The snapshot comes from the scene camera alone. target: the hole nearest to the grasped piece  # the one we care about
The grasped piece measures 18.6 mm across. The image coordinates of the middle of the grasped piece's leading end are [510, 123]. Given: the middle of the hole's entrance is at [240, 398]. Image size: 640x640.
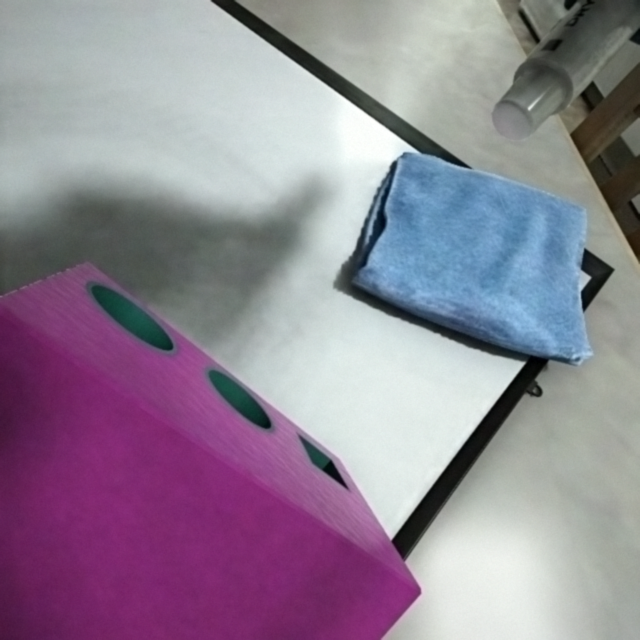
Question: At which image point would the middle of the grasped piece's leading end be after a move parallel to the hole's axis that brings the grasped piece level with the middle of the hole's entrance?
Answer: [246, 405]
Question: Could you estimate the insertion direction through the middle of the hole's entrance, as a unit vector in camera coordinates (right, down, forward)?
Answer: [-0.68, 0.73, -0.04]
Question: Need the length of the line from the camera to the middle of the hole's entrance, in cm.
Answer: 11.1 cm
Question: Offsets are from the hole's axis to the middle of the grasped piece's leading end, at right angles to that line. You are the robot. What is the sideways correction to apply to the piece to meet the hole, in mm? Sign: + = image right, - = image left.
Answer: -2.4 mm
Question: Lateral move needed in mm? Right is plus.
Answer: -2.4 mm
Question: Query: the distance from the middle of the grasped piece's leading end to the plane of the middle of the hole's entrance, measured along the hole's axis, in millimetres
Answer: 107.7 mm
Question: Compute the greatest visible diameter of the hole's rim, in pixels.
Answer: 83 px
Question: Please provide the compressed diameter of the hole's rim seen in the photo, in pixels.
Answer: 20 px
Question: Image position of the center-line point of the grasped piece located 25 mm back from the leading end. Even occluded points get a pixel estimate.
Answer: [565, 61]
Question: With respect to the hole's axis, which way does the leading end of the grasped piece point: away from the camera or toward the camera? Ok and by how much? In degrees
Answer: toward, 1°
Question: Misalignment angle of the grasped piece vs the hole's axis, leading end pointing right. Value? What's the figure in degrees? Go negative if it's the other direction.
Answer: 1
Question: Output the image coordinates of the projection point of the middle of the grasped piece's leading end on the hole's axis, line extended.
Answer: [501, 120]
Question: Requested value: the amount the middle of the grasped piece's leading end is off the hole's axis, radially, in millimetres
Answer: 2.8 mm
